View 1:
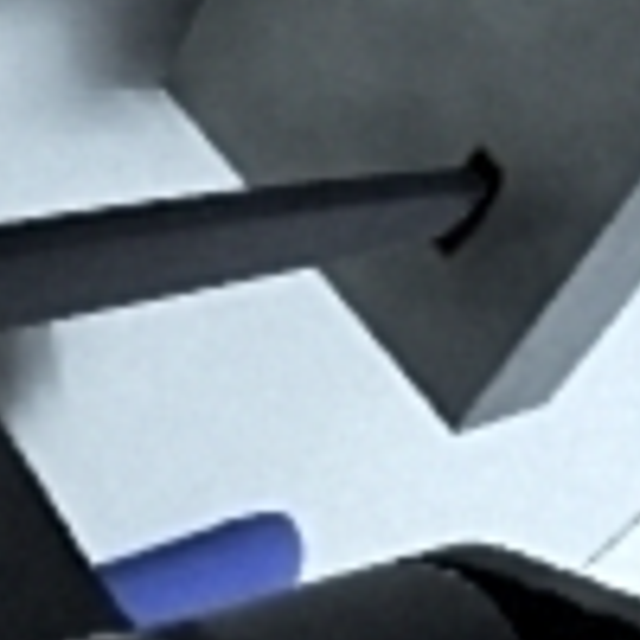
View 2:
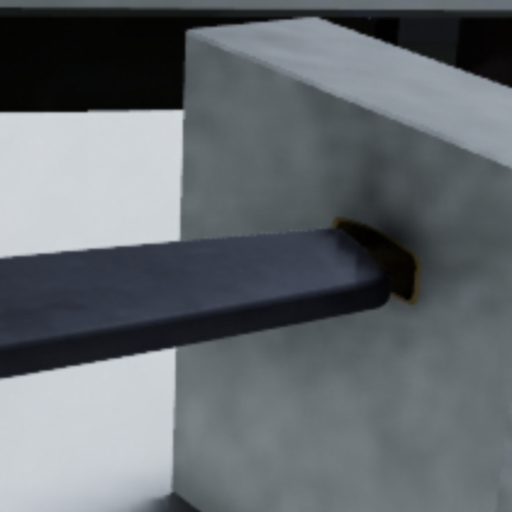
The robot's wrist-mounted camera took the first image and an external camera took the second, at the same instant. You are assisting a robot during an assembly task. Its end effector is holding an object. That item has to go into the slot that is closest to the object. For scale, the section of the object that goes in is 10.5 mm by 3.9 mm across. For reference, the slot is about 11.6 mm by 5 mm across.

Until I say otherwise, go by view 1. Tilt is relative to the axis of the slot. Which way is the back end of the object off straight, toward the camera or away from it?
Toward the camera, by 5°.
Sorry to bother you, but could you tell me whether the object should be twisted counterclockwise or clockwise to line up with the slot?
Counterclockwise
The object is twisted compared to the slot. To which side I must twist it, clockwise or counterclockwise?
Counterclockwise
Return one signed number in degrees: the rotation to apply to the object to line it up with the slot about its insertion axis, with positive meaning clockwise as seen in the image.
-14
